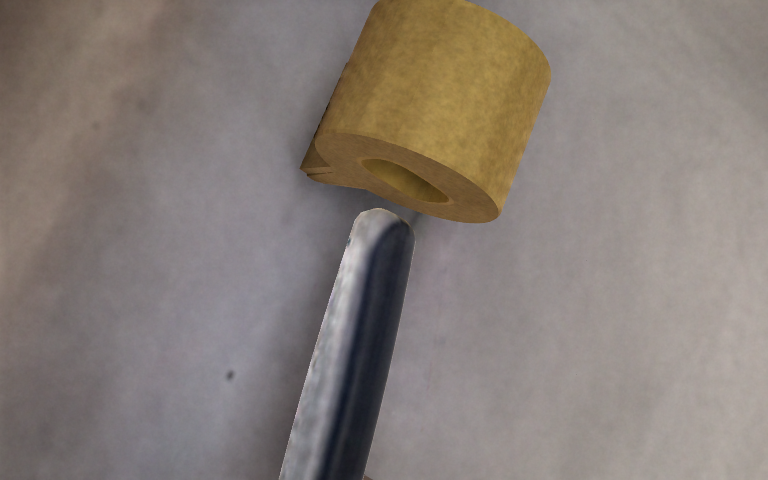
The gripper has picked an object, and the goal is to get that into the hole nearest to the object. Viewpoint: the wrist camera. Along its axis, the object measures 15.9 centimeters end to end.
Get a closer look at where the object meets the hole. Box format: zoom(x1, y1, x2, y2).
zoom(220, 80, 590, 450)
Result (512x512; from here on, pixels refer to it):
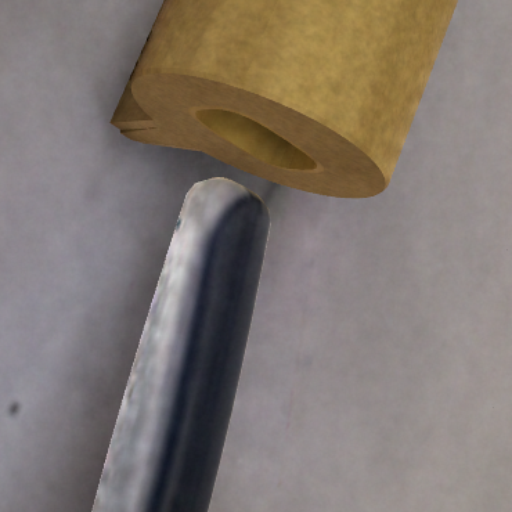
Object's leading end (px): (235, 186)
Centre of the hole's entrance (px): (256, 140)
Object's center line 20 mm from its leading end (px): (198, 325)
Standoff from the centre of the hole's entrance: 6.3 mm
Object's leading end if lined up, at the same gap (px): (239, 182)
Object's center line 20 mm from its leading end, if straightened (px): (179, 322)
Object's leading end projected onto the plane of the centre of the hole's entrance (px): (251, 145)

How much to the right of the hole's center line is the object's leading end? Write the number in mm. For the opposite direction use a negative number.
-0.3

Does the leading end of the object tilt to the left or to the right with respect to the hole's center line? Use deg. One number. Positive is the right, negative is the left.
-7

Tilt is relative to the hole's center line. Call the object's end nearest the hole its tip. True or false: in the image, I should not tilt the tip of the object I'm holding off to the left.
True

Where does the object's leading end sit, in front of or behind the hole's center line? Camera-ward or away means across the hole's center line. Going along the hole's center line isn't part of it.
Behind

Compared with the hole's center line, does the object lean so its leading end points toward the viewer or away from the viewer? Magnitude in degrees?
9 degrees away

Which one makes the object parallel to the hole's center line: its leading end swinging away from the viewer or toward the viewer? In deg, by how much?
9 degrees toward
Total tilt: 11 degrees
